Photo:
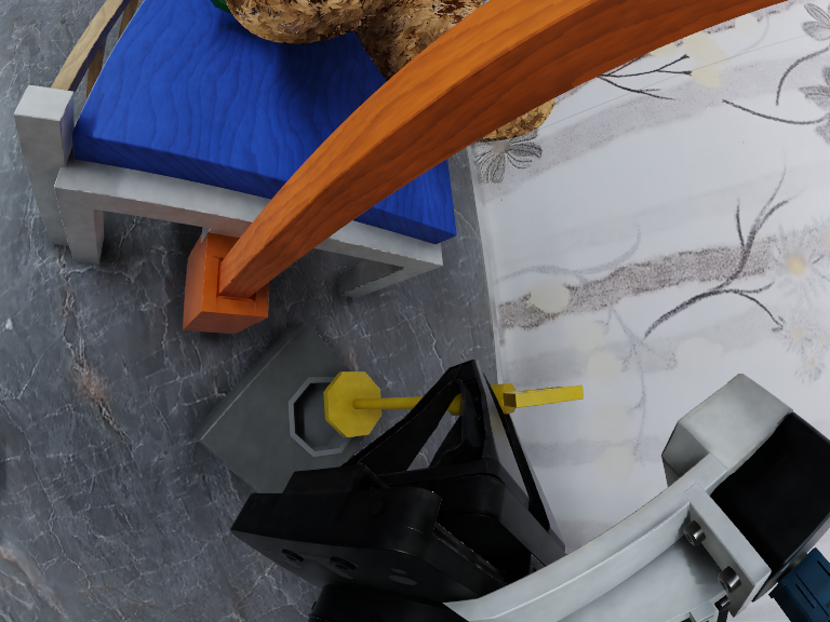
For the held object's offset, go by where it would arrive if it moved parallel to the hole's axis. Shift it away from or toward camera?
Toward
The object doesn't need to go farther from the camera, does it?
No, it doesn't.
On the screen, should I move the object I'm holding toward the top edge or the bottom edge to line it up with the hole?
bottom
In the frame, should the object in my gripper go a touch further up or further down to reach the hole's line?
down
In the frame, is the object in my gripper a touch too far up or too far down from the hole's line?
up
